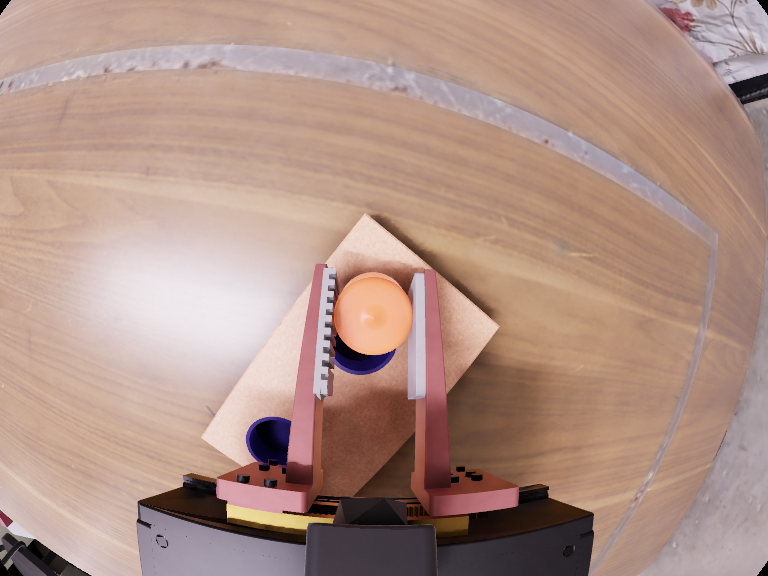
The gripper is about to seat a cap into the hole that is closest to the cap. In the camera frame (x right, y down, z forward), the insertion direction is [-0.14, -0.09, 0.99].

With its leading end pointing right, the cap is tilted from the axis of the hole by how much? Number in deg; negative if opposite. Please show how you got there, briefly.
Leading end at [372, 305]
20 mm back along its center line: [373, 315]
If it were straight, that would be at [378, 314]
The difference has a component of 5.5 px left
At about 2.89 px/mm, that's 5.5 / 2.89 = 1.9 mm
Its rear end leans asin(1.9 / 20) = 5° that way, so its leading end points right
=> 5

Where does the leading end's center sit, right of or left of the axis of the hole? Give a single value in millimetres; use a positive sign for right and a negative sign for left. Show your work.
Leading end at [372, 305], hole at [361, 340]
Gap along the axis ≈ 5.0 mm
Pushed straight in, it lands at [371, 304]
Its miss has a component of 10.5 px right
Scale that way ≈ 2.36 px/mm
Offset = 10.5 / 2.36 = 4.4 mm
=> 4.4

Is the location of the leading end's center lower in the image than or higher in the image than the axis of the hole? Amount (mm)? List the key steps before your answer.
Leading end at [372, 305], hole at [361, 340]
Gap along the axis ≈ 5.0 mm
Pushed straight in, it lands at [371, 304]
Its miss has a component of 36.2 px up in the image
Scale that way ≈ 2.32 px/mm
Offset = 36.2 / 2.32 = 15.6 mm
=> 15.6 mm higher
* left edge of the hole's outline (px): [328, 341]
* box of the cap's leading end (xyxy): [339, 272, 406, 338]
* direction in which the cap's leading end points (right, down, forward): [-0.04, -0.10, 0.99]
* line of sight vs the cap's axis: 9°
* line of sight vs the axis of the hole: 15°
